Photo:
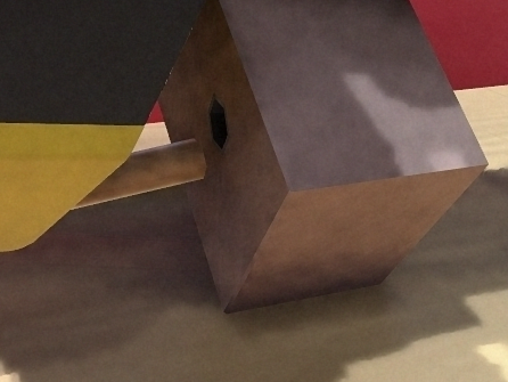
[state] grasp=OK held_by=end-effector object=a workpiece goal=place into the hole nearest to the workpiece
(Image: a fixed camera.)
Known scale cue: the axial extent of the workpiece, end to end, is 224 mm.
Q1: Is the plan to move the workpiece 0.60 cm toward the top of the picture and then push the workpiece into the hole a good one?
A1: No. Tilt the workpiece's tail end 6° toward the top of the picture, pivoting on its leading end. Then make that move, and guide it straight in.

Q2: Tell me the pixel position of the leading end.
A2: [198, 158]

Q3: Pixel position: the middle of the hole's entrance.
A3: [218, 124]

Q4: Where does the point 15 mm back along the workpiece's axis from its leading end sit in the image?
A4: [123, 175]

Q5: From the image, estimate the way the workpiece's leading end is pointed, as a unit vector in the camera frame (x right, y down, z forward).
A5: [0.90, -0.27, 0.35]

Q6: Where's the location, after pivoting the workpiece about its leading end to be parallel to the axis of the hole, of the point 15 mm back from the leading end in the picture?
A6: [121, 167]

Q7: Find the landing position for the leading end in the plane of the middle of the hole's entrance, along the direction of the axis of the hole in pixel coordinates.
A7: [222, 155]
